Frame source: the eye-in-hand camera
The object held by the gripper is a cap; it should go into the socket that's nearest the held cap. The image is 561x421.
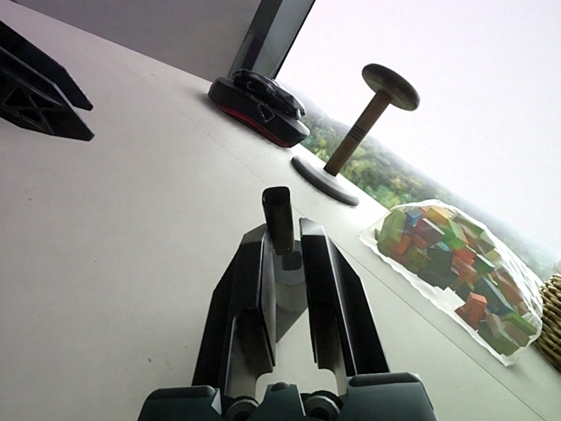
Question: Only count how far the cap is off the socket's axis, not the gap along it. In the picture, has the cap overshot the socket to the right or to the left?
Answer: It has overshot to the left.
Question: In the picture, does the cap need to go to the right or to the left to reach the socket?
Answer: It needs to go to the right.
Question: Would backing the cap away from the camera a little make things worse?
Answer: No
